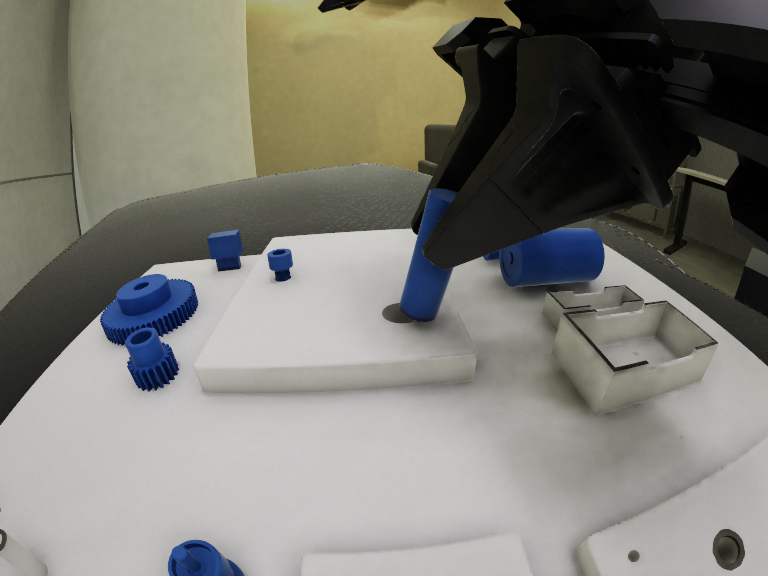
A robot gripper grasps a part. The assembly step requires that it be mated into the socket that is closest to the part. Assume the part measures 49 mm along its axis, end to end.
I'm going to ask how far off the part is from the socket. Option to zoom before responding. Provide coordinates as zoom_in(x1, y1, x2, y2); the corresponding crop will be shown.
zoom_in(260, 200, 510, 450)
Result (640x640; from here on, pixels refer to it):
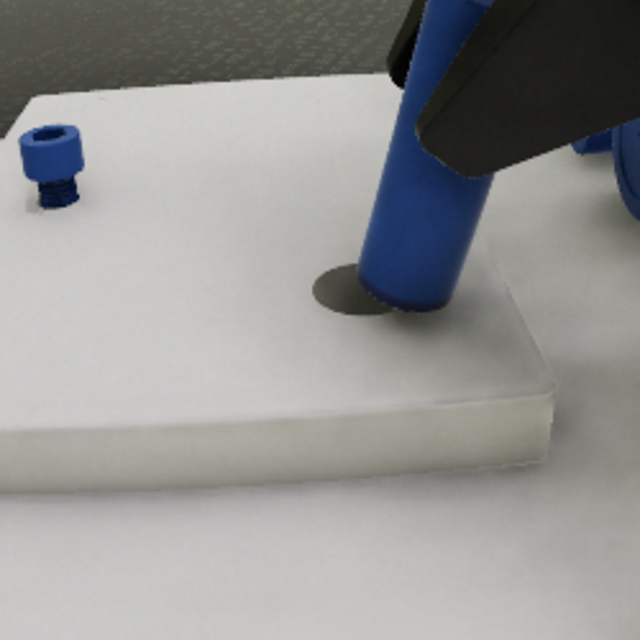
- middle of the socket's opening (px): [363, 287]
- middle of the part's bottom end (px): [405, 282]
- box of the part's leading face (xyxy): [355, 252, 453, 314]
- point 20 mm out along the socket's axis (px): [362, 175]
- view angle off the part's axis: 55°
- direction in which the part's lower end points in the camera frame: [-0.19, 0.82, 0.54]
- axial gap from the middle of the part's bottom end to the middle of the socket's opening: 3.5 mm
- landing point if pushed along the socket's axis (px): [404, 301]
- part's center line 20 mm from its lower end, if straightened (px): [406, 165]
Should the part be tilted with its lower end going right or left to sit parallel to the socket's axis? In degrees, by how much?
13° right
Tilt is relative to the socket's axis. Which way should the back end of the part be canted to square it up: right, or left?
It should be canted left.
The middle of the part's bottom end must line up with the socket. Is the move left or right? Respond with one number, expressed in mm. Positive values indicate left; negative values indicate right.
6.6
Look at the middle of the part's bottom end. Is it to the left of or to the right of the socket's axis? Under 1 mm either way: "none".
right
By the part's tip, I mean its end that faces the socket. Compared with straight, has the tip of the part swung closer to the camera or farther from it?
farther
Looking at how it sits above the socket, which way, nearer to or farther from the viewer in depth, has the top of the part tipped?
Toward the viewer
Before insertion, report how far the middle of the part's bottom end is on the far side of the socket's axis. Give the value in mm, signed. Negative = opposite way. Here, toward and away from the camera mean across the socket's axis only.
-4.2
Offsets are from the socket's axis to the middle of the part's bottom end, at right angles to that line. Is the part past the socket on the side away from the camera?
No
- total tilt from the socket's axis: 14°
